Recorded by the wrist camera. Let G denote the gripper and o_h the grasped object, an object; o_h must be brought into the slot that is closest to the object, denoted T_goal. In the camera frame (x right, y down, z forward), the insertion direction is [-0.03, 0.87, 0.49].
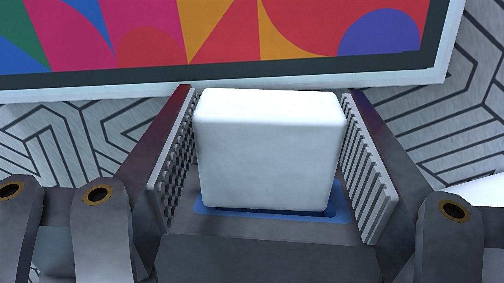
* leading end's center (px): [264, 191]
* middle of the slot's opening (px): [271, 193]
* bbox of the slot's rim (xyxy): [207, 173, 337, 218]
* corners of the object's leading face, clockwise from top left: [211, 172], [317, 176], [325, 213], [203, 208]
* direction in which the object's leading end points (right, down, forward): [-0.02, 0.81, 0.58]
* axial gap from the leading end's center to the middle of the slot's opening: 2.8 mm
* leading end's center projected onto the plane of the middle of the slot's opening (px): [263, 196]
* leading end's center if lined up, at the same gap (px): [272, 189]

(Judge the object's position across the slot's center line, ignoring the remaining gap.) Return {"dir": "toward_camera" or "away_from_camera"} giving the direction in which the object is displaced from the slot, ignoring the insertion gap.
{"dir": "toward_camera"}

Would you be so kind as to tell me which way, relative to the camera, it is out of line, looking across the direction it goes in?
Toward the camera

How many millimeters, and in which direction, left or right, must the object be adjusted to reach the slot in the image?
3.9 mm, right

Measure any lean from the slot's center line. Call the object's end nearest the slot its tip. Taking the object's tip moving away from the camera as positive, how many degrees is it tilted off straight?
6°

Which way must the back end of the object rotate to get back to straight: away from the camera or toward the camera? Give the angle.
Away from the camera, 6°

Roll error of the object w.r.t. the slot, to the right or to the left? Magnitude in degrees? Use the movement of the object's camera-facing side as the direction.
1° right
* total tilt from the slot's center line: 6°
